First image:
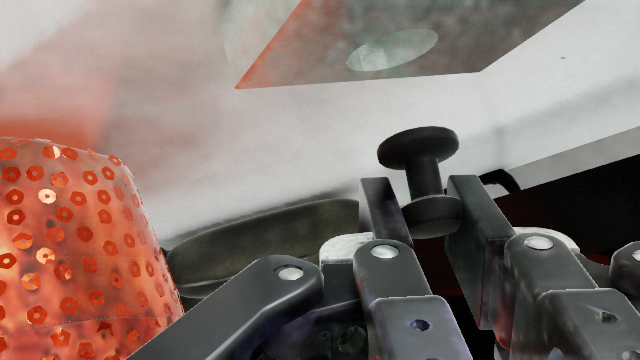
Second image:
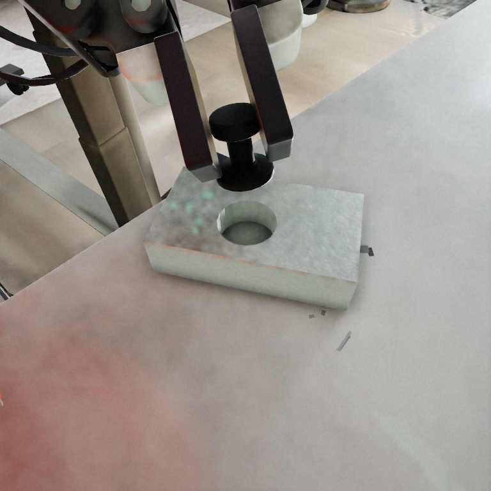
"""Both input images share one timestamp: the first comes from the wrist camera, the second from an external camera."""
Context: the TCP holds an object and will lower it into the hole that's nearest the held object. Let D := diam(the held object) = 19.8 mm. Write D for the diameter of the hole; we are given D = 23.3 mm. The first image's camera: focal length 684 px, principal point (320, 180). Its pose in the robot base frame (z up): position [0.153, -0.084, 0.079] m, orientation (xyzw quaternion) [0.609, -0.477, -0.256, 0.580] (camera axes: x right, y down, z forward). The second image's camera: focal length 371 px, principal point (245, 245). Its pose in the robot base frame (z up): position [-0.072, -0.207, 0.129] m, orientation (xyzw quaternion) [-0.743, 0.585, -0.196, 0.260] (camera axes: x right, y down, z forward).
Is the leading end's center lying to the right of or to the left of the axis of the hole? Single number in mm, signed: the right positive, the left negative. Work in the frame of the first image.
-0.4

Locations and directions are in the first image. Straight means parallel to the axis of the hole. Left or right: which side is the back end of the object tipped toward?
Left

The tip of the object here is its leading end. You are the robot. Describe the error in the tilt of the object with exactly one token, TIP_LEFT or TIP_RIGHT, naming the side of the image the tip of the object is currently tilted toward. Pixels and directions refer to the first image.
TIP_RIGHT

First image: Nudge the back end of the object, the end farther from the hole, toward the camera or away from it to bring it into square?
Away from it

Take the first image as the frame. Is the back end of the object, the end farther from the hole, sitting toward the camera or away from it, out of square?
Toward the camera
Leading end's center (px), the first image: (416, 142)
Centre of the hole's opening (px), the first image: (392, 51)
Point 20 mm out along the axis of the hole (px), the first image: (413, 126)
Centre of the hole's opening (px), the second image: (246, 221)
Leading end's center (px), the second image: (245, 175)
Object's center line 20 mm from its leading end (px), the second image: (235, 119)
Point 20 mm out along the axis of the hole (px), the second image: (246, 183)
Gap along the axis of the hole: 24.1 mm
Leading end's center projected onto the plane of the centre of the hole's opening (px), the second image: (246, 222)
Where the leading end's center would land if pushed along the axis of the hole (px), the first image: (390, 52)
